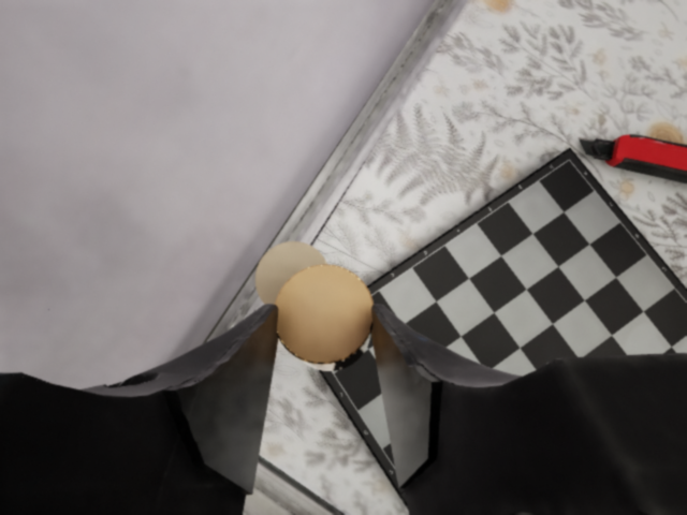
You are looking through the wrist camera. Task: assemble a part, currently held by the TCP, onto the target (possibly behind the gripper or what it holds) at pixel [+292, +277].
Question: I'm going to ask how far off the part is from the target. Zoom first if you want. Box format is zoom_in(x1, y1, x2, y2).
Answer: zoom_in(170, 180, 490, 500)
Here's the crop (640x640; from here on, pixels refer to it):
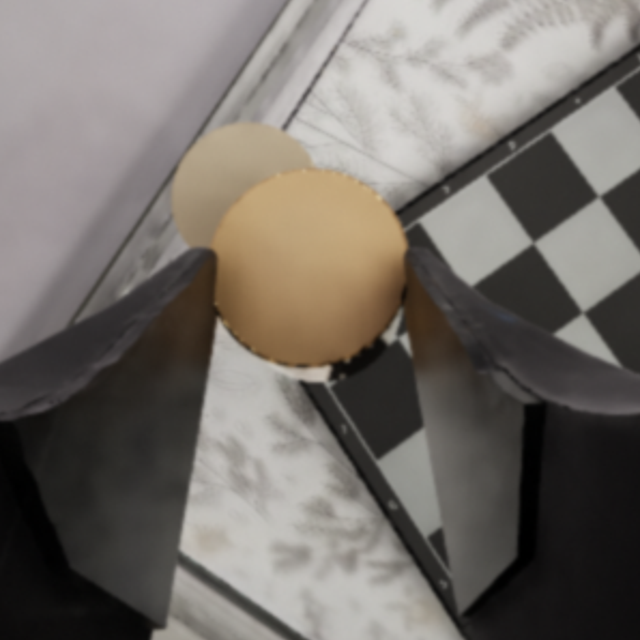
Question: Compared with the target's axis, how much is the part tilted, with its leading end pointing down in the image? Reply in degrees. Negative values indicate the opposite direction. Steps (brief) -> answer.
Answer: Leading end at (321, 295)
30 mm back along its center line: (310, 268)
If it were straight, that would be at (315, 304)
The difference has a component of 35.0 px up in the image
At about 4.7 px/mm, that's 35.0 / 4.7 = 7.4 mm
Its back end leans asin(7.4 / 30) = 14° that way, so its leading end points down in the image
Answer: 14
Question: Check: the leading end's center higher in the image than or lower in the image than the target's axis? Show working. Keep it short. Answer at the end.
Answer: Leading end at (321, 295), target at (245, 195)
Gap along the axis ≈ 13.5 mm
Pushed straight on, it lands at (323, 292)
Its miss has a component of 97.3 px down in the image
Scale that way ≈ 3.58 px/mm
Offset = 97.3 / 3.58 = 27.2 mm
Answer: Lower
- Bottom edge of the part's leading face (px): (318, 382)
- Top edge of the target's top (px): (247, 120)
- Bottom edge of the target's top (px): (243, 272)
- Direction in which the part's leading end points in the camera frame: [0.04, 0.39, 0.92]
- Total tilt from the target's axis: 15 degrees
